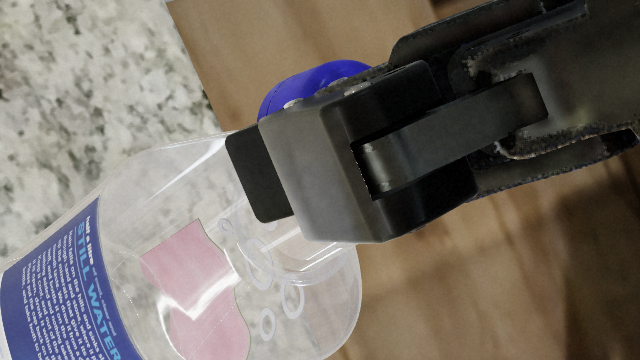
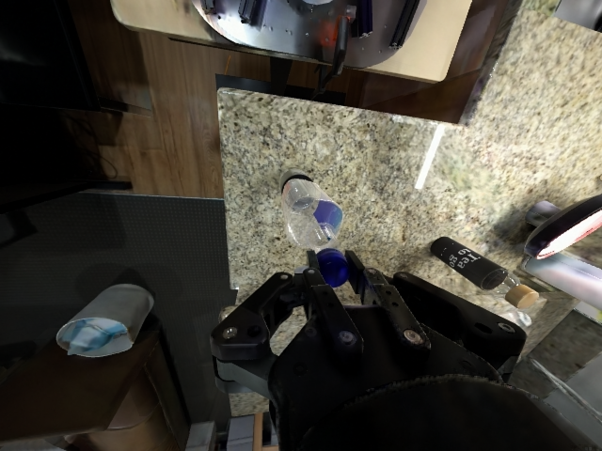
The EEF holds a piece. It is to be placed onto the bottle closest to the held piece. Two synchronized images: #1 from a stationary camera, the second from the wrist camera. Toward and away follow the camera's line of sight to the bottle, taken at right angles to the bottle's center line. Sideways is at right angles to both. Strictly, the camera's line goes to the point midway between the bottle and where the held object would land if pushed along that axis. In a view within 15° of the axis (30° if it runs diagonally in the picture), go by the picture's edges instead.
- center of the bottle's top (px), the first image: (332, 195)
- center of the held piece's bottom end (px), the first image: (311, 141)
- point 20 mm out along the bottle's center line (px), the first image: (373, 168)
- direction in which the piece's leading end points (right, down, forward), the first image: [-0.58, 0.22, 0.78]
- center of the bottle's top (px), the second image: (326, 247)
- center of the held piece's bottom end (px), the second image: (329, 262)
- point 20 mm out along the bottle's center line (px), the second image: (332, 260)
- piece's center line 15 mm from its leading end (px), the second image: (332, 271)
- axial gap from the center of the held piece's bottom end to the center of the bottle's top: 6 mm
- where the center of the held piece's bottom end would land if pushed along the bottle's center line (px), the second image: (327, 259)
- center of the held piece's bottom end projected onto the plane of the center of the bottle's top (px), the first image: (299, 149)
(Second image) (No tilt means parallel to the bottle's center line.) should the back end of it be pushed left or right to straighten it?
right
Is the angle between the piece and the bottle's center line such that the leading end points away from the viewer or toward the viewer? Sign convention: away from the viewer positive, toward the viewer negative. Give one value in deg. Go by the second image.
+9
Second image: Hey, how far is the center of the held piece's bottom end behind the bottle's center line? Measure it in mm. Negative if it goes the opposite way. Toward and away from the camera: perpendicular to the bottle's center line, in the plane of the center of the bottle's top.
+12
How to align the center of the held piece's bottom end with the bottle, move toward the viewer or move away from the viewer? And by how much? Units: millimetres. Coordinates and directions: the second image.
12 mm toward
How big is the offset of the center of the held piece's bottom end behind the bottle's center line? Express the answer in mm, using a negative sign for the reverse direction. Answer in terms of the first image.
-1
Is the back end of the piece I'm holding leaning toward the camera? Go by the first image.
No.
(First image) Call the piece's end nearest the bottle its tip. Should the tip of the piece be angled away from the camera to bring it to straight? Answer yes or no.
yes
